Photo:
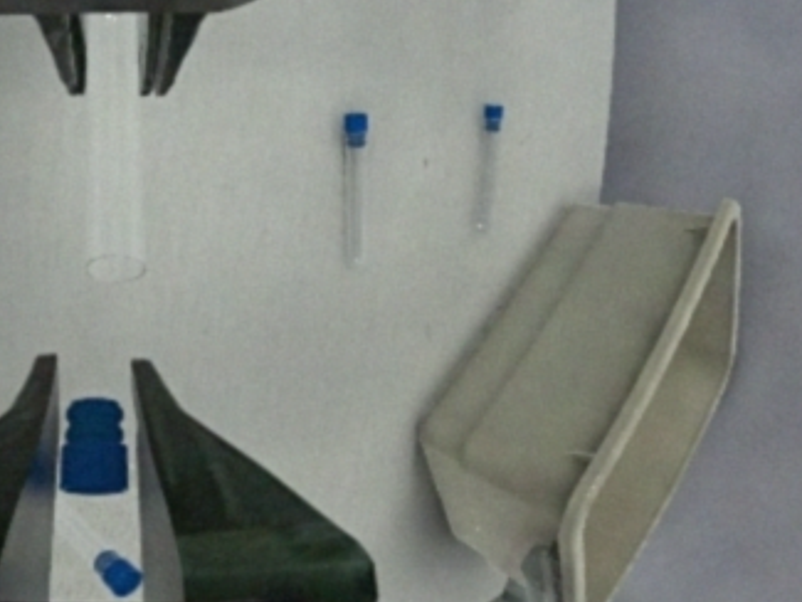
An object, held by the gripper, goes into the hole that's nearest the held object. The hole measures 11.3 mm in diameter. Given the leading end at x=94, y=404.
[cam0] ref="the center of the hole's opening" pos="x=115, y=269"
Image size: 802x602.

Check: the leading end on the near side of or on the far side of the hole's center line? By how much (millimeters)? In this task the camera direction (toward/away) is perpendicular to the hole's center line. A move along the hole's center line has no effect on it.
4.5 mm to the far side
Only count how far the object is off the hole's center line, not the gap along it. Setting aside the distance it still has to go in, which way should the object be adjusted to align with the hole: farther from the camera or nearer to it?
Nearer
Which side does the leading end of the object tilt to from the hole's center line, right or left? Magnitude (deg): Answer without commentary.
0 degrees
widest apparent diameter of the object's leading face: 58 px
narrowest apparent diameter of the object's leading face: 15 px
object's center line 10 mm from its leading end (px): x=94, y=455
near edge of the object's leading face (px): x=94, y=396
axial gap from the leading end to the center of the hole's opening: 26.4 mm
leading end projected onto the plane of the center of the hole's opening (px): x=96, y=279
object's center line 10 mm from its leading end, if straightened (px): x=93, y=454
